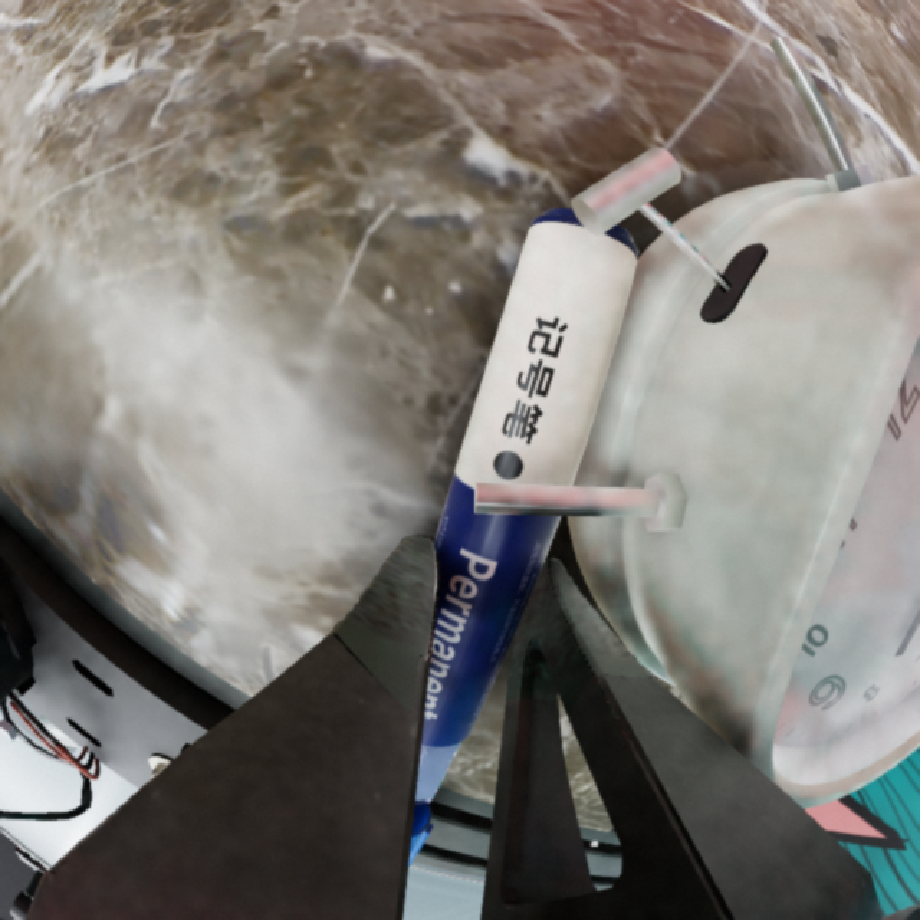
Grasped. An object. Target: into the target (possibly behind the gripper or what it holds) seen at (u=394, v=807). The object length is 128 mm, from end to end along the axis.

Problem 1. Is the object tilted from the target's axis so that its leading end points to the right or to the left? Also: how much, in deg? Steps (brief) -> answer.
Leading end at (405, 778)
50 mm back along its center line: (458, 640)
If it were straight, that would be at (463, 638)
The difference has a component of 4.3 px to the left
At about 5.09 px/mm, that's 4.3 / 5.09 = 0.8 mm
Its rear end leans asin(0.8 / 50) = 1° that way, so its leading end points to the right
So: right, 1 deg
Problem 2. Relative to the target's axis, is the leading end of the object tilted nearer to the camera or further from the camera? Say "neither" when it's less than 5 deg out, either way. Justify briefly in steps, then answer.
If it were straight, the object would be seen about 37° from end-on
It's seen about 35° from end-on
Its rear end leans 37 - 35 = 2° nearer to the camera, so its leading end points further from the camera
So: neither
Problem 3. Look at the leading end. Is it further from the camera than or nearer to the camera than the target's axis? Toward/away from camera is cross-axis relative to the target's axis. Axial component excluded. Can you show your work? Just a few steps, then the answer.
Leading end at (405, 778), target at (394, 807)
Gap along the axis ≈ 12.1 mm
Pushed straight in, it lands at (395, 800)
Its miss has a component of 6.7 px further from the camera
Scale that way ≈ 2.8 px/mm
Offset = 6.7 / 2.8 = 2.4 mm
So: further
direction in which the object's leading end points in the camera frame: [-0.27, 0.93, 0.24]
